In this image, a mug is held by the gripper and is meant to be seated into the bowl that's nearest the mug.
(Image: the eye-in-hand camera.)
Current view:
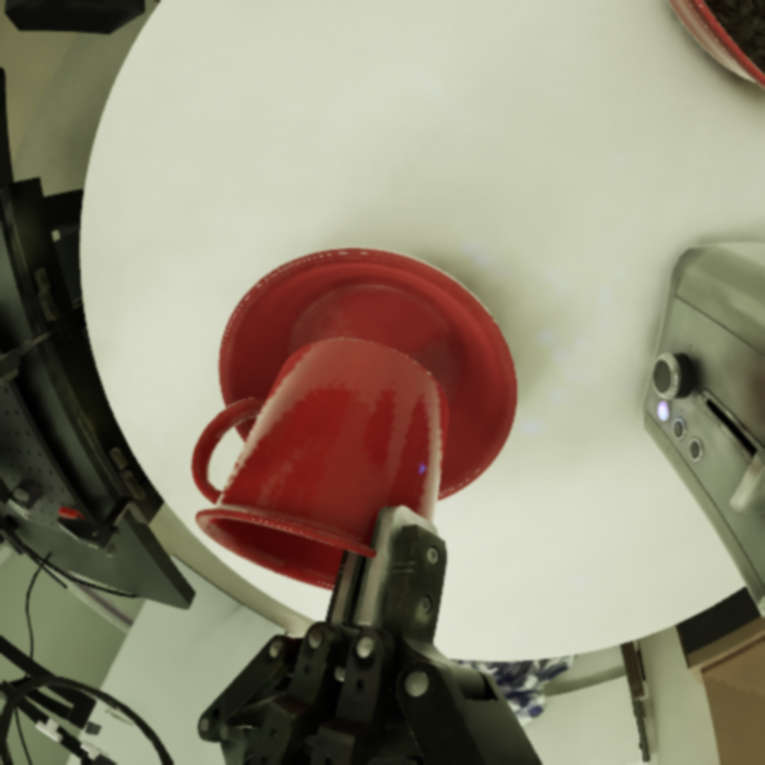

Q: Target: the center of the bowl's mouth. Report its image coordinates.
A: [358, 406]
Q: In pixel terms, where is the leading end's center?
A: [363, 398]
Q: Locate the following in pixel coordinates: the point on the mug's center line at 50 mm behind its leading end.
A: [334, 494]
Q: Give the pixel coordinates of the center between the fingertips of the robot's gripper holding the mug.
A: [402, 516]
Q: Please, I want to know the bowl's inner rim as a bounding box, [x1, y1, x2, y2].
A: [225, 260, 509, 507]
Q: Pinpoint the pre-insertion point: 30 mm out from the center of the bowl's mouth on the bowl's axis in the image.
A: [346, 442]
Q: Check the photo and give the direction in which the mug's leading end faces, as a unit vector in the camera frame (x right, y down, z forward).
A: [0.21, -0.75, 0.63]
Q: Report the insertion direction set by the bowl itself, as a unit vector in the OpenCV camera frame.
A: [0.14, -0.50, 0.86]
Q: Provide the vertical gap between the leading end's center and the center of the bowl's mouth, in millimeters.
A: 15 mm
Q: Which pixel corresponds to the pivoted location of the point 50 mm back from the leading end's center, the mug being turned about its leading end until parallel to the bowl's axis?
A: [340, 471]
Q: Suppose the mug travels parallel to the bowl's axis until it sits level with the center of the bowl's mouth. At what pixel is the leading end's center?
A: [369, 382]
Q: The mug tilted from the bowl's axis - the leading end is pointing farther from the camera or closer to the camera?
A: Closer
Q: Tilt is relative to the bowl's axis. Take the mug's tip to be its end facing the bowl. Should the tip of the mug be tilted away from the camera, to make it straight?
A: Yes
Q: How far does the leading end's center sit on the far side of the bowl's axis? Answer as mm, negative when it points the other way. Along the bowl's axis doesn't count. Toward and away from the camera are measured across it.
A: -16
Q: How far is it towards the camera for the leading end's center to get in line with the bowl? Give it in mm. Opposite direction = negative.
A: -16
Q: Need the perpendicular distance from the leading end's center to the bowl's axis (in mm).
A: 16 mm
